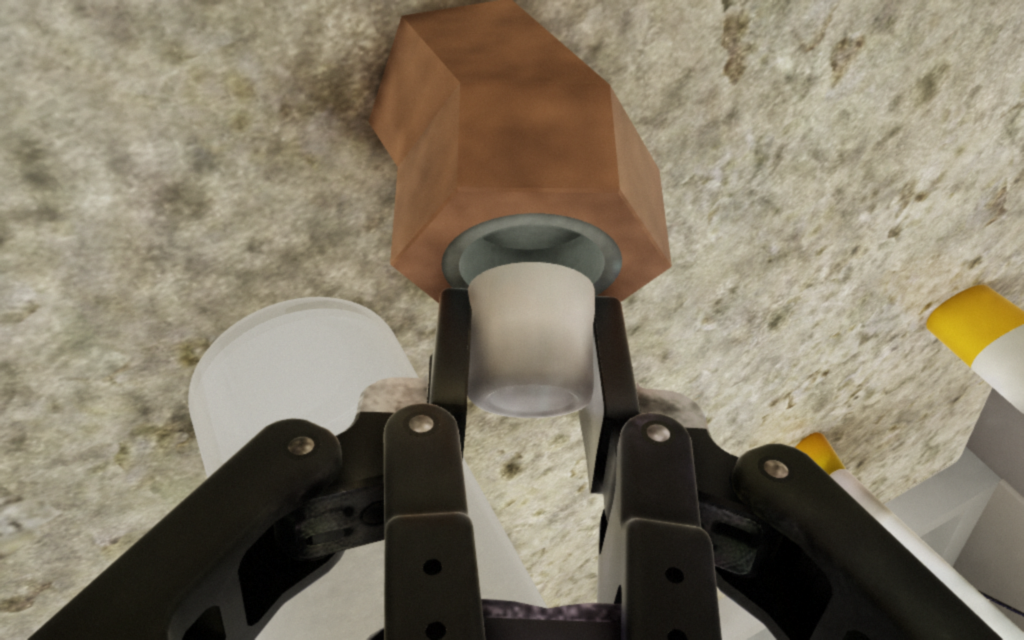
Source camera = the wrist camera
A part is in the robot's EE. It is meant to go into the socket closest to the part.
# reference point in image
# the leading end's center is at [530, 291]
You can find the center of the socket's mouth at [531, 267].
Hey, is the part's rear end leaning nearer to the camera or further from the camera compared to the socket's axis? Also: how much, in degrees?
further, 4.8°

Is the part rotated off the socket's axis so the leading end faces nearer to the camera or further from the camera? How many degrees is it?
nearer, 4.8°

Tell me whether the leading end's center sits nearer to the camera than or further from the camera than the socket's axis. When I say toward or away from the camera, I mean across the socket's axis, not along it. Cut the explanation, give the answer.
further

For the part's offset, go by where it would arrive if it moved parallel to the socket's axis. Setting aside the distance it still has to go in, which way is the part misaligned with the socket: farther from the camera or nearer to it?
Farther

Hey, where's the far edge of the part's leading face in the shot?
[531, 317]

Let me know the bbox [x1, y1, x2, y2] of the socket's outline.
[459, 224, 604, 303]

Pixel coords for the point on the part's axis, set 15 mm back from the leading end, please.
[531, 358]

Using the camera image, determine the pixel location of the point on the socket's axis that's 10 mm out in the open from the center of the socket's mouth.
[532, 309]

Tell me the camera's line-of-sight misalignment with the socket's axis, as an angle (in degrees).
57.2°

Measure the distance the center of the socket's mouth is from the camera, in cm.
16.2 cm

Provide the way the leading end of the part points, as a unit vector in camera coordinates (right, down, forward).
[0.00, -0.91, 0.41]

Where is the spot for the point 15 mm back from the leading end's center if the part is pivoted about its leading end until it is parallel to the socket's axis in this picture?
[532, 355]

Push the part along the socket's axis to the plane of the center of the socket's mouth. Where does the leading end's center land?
[530, 280]
